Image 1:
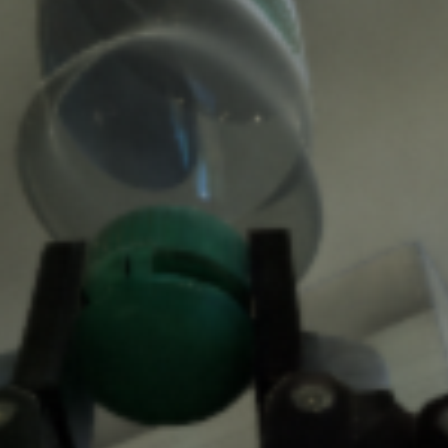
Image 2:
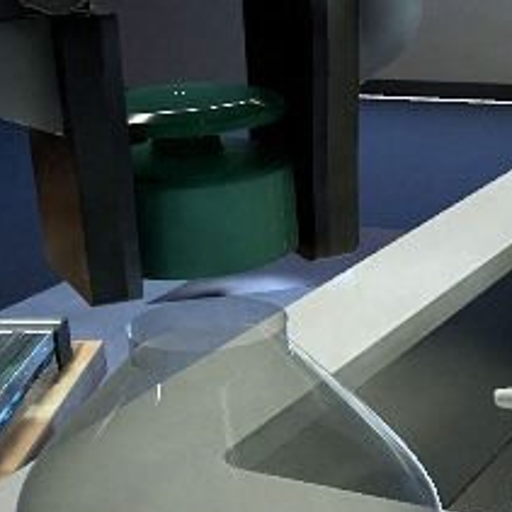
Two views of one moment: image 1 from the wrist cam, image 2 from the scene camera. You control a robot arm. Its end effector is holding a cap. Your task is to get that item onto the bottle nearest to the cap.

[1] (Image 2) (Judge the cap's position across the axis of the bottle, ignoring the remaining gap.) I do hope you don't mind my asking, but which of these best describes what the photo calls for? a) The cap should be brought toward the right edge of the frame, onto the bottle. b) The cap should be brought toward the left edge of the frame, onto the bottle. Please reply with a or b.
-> a
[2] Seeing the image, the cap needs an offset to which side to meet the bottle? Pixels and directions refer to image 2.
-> The right
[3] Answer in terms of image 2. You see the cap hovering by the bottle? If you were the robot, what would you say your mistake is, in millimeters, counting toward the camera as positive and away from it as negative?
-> -5.5 mm
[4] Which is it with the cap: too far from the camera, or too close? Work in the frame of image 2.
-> Too far from the camera, 5.5 mm.
